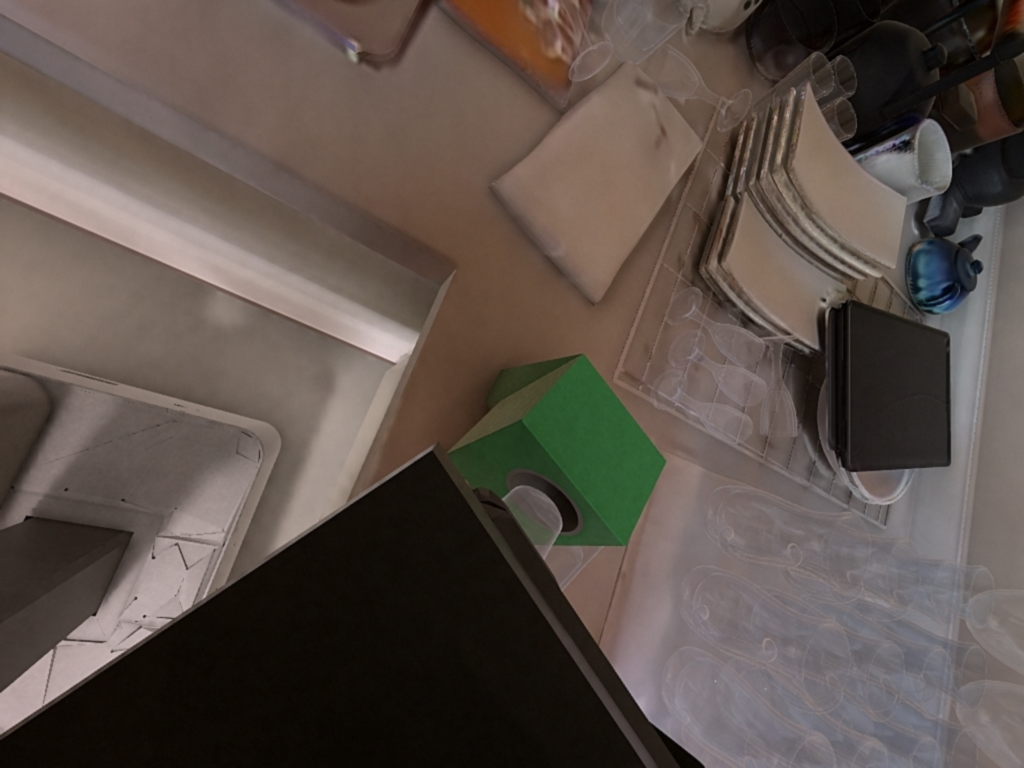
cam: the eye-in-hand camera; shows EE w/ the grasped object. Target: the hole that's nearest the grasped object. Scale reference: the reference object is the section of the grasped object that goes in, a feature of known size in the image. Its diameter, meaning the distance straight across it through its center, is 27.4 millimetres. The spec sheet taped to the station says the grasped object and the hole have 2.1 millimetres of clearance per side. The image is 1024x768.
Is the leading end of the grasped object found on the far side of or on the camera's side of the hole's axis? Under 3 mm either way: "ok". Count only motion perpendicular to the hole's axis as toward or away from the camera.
far side
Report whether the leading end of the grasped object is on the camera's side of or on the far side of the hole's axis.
far side
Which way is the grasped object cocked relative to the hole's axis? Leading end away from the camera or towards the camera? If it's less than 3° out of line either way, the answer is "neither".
away
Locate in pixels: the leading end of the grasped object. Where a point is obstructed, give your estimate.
(536, 509)
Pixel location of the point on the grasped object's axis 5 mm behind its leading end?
(529, 518)
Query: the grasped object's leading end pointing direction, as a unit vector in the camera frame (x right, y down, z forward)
[0.56, -0.40, 0.72]
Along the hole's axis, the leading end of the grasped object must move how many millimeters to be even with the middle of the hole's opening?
2.2 mm
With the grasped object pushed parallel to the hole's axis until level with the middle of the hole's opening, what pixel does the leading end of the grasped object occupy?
(539, 505)
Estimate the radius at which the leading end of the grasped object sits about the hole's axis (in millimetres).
3.8 mm
